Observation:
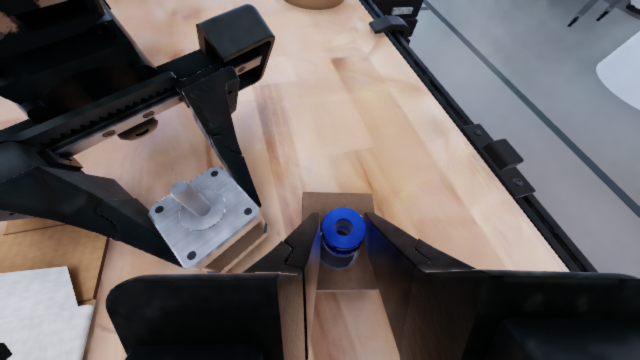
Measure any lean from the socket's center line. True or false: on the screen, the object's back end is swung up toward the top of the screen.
True
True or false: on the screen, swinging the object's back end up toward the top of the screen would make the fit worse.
True
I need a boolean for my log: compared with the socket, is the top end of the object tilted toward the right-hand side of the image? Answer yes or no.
no
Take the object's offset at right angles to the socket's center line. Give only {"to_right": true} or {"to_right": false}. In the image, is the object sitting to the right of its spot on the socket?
{"to_right": true}
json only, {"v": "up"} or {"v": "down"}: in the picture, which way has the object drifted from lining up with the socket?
{"v": "up"}
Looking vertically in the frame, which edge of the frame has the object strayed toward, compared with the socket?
The top edge
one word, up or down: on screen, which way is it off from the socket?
up
